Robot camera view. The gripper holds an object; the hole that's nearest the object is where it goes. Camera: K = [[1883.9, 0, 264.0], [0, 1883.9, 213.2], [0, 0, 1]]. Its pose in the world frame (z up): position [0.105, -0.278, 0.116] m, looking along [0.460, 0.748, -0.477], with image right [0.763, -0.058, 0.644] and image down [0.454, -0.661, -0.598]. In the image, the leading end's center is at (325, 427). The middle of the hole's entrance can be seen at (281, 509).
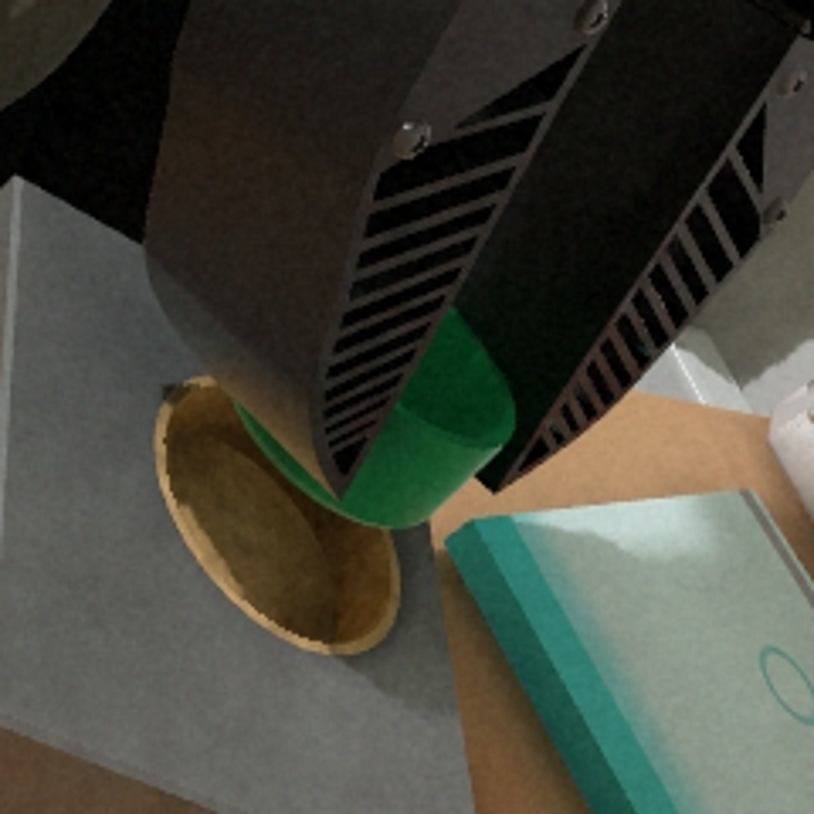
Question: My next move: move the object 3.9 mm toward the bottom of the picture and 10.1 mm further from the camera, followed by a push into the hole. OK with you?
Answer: No. That move goes the wrong way. Tilt the object's tail end 6° toward the bottom of the picture and 3° nearer to the camera, pivoting on its leading end. Shift the object 3.9 mm toward the bottom of the picture and 10.1 mm nearer to the camera. Then guide it straight in.
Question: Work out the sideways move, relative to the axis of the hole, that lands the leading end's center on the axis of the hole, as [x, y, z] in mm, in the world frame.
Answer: [-3.4, -10.3, 0.0]
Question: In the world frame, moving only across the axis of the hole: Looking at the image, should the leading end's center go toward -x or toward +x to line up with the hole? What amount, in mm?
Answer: -x, 3.4 mm
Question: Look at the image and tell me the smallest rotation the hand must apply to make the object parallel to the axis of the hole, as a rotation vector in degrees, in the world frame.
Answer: [6, 3, 0]
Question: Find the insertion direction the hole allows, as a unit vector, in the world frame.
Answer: [0.00, 0.00, -1.00]
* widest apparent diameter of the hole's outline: 300 px
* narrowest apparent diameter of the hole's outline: 167 px
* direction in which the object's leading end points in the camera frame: [-0.60, 0.68, 0.42]
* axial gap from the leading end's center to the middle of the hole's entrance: 4.7 mm
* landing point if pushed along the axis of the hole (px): (298, 450)
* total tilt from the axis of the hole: 6°
